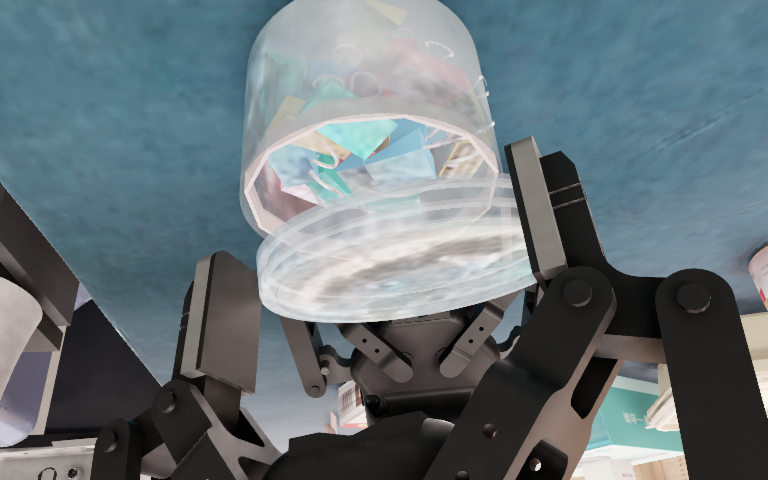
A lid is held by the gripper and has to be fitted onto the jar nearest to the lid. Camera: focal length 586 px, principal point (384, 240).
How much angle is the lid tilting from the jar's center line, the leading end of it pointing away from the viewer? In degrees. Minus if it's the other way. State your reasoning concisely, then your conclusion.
Leading end at (414, 246)
10 mm back along its center line: (419, 274)
If it were straight, that would be at (417, 273)
The difference has a component of 2.5 px away from the viewer
At about 1.4 px/mm, that's 2.5 / 1.4 = 1.8 mm
Its rear end leans asin(1.8 / 10) = 10° that way, so its leading end points toward the viewer
Answer: -10

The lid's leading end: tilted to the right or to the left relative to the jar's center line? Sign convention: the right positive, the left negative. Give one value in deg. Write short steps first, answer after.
Leading end at (414, 246)
10 mm back along its center line: (419, 274)
If it were straight, that would be at (417, 273)
The difference has a component of 2.1 px to the right
At about 3.13 px/mm, that's 2.1 / 3.13 = 0.7 mm
Its rear end leans asin(0.7 / 10) = 4° that way, so its leading end points to the left
Answer: -4

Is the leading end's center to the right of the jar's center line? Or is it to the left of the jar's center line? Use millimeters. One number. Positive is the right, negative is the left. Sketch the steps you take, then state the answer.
Leading end at (414, 246), jar at (373, 200)
Gap along the axis ≈ 28.9 mm
Pushed straight on, it lands at (405, 174)
Its miss has a component of 35.1 px to the right
Scale that way ≈ 2.76 px/mm
Offset = 35.1 / 2.76 = 12.7 mm
Answer: 12.7

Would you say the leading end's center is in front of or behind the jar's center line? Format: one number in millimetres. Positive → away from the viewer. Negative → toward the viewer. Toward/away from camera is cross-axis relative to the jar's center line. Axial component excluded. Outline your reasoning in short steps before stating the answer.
Leading end at (414, 246), jar at (373, 200)
Gap along the axis ≈ 28.9 mm
Pushed straight on, it lands at (405, 174)
Its miss has a component of 22.5 px toward the viewer
Scale that way ≈ 1.59 px/mm
Offset = 22.5 / 1.59 = 14.2 mm
Answer: -14.2
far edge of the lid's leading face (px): (412, 287)
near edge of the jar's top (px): (361, 115)
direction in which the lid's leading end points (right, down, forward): [-0.15, -0.93, 0.34]
